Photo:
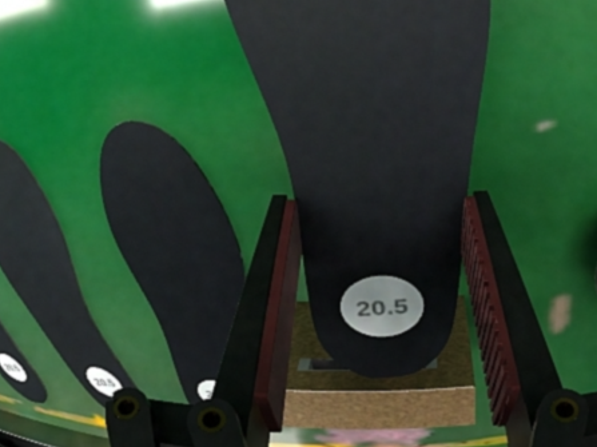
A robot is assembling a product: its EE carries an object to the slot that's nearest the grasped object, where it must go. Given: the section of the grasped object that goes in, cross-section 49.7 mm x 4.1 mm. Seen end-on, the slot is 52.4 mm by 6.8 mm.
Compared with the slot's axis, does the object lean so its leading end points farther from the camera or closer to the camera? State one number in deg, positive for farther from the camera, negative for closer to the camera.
2

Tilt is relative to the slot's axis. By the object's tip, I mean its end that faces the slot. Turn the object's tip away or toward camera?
toward

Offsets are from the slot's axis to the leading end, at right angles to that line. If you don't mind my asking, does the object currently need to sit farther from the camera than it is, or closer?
farther

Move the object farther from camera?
Yes

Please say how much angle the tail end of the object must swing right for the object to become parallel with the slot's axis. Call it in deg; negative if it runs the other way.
1

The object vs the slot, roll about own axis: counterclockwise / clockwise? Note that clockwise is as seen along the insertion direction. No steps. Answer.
counterclockwise

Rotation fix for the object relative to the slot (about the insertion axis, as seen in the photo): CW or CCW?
CW

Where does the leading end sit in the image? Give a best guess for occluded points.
[390, 373]

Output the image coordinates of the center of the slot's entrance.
[366, 364]

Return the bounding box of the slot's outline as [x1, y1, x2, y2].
[308, 357, 425, 369]

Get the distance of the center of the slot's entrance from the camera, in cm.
24.4 cm

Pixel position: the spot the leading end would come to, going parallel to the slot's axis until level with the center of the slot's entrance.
[393, 391]
